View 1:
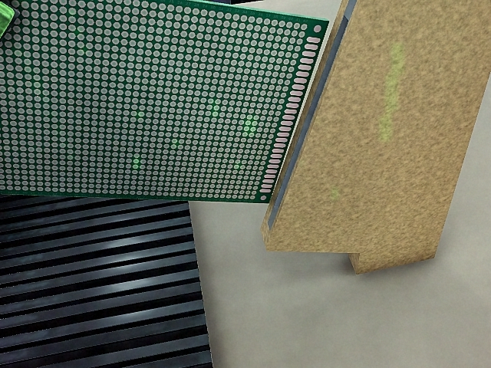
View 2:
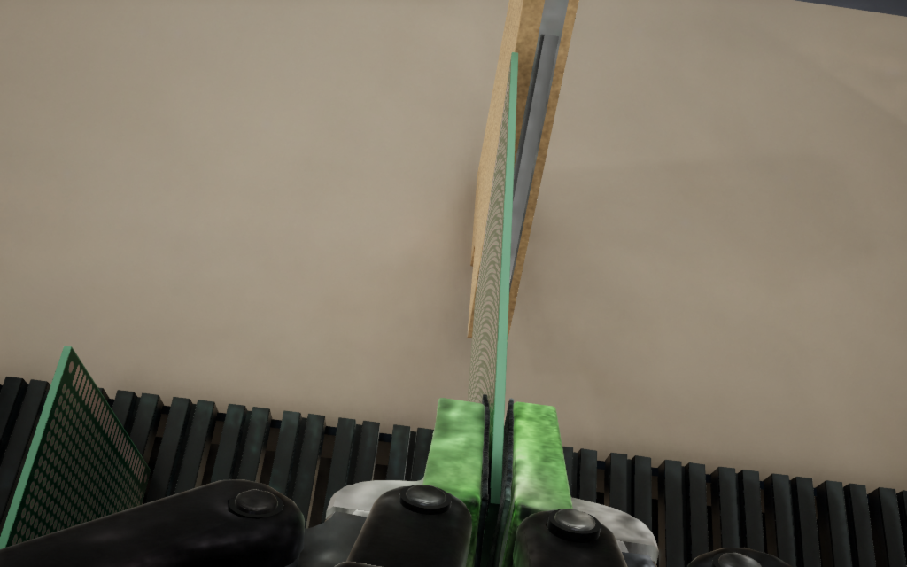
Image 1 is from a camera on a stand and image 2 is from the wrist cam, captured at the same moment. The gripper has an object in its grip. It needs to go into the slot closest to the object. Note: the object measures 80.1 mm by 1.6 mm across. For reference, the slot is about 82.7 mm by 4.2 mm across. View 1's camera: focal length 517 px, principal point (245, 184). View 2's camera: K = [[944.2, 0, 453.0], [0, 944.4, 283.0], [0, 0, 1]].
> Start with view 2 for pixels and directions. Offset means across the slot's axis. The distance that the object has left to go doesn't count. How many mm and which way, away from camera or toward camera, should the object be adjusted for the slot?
2.3 mm toward the camera.
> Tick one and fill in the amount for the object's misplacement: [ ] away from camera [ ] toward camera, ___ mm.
Away from camera, 2.3 mm
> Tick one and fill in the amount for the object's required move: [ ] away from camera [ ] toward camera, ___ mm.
Toward camera, 2.3 mm
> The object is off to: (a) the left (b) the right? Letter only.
a
